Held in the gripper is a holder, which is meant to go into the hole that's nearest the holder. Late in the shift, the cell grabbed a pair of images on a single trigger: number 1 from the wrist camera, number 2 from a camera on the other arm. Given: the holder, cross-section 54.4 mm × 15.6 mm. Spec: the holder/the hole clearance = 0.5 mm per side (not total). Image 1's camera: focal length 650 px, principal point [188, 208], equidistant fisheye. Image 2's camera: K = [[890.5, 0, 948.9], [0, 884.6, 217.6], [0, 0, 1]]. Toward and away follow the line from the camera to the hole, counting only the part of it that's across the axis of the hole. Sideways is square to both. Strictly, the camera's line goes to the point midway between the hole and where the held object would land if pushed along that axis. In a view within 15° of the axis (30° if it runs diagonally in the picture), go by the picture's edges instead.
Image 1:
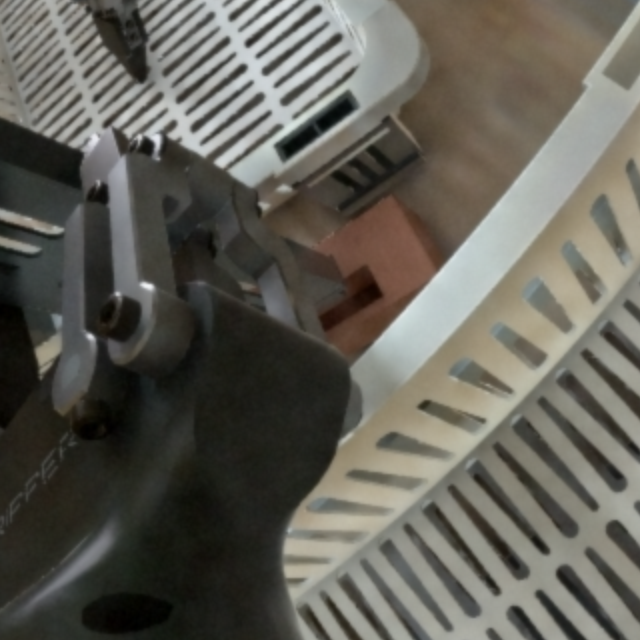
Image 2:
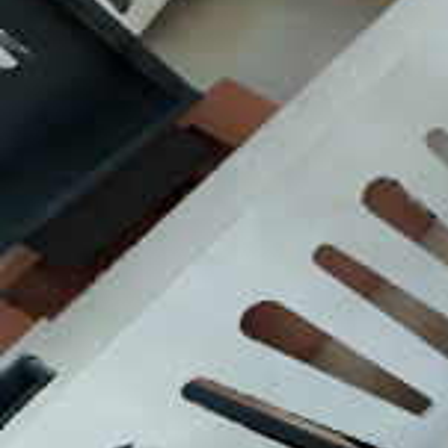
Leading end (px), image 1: [308, 308]
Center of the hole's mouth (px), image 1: [324, 311]
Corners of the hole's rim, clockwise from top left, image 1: [268, 326], [366, 263], [384, 295], [282, 357]
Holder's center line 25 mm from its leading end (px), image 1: [279, 300]
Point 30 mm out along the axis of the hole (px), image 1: [295, 306]
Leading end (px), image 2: [134, 203]
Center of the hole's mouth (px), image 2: [121, 218]
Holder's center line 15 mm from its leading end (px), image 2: [86, 170]
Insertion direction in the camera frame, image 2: [0.02, 0.48, 0.88]
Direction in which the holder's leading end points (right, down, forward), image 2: [-0.07, 0.48, 0.87]
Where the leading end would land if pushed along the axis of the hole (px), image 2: [148, 211]
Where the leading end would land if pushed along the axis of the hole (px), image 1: [312, 309]

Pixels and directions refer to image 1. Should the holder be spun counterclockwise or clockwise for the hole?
Counterclockwise

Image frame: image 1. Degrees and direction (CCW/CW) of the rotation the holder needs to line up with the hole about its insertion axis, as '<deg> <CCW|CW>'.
2 CCW

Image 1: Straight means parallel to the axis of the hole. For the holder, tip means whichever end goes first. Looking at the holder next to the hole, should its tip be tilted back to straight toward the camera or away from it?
Its tip should be tilted back away from the camera.

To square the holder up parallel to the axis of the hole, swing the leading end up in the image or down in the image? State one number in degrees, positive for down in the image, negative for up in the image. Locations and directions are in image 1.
-2

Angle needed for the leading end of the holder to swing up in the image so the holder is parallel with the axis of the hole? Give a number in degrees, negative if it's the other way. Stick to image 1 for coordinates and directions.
2

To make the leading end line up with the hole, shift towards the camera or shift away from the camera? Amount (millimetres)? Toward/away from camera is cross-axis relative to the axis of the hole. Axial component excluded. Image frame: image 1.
6.1 mm towards

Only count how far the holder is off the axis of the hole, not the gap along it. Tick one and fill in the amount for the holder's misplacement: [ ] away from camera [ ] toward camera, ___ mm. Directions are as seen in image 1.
Away from camera, 6.1 mm

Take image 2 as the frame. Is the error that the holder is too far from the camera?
No

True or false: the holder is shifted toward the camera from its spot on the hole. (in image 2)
True
